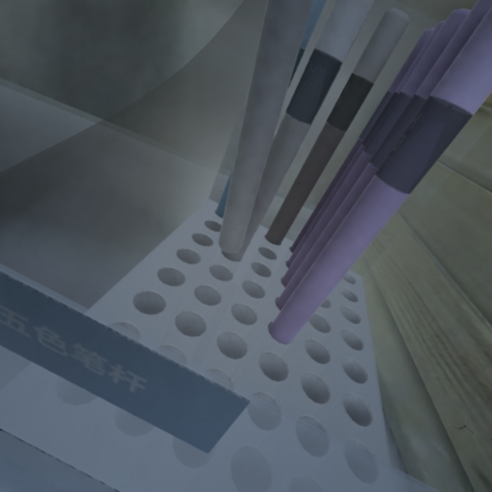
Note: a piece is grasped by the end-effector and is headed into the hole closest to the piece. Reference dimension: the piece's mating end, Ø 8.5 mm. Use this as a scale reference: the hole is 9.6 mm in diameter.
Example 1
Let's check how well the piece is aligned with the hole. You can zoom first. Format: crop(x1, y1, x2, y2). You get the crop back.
crop(170, 150, 310, 290)
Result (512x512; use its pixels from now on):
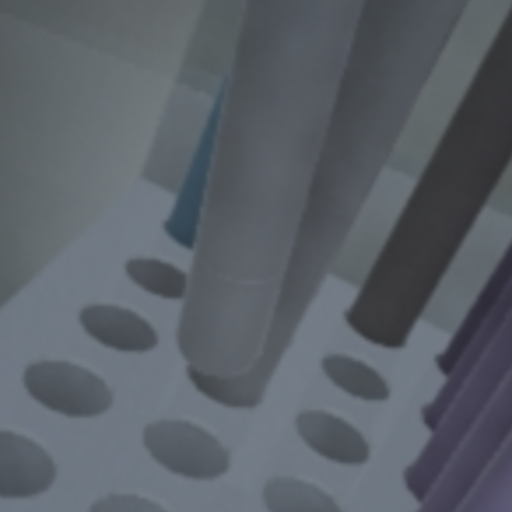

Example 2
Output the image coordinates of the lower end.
(217, 349)

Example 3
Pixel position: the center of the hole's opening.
(187, 444)

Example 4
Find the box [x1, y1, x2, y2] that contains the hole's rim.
[143, 412, 231, 479]

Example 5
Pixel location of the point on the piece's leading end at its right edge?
(257, 364)

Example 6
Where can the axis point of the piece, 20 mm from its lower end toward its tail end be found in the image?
(256, 190)

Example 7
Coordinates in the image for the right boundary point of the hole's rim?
(231, 464)

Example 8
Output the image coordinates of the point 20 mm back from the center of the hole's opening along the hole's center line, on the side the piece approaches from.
(259, 291)

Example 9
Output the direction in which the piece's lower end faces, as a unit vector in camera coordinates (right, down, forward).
[-0.21, 0.68, 0.71]

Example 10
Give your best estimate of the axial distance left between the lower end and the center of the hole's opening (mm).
10.8

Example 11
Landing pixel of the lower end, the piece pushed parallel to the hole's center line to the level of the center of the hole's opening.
(181, 428)

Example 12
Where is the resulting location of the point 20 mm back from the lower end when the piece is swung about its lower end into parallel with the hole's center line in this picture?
(295, 178)

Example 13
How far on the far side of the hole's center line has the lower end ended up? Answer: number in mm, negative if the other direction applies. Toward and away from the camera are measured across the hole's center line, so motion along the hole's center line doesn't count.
1.9

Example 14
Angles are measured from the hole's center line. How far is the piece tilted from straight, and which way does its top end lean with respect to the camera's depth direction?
13 degrees, top end toward the camera

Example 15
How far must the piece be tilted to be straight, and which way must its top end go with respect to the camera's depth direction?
13 degrees, top end away from the camera

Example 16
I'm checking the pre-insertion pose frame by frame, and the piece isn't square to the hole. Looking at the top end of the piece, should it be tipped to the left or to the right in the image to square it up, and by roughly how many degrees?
To the right, about 7°

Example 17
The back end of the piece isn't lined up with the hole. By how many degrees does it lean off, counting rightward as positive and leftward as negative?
-7°
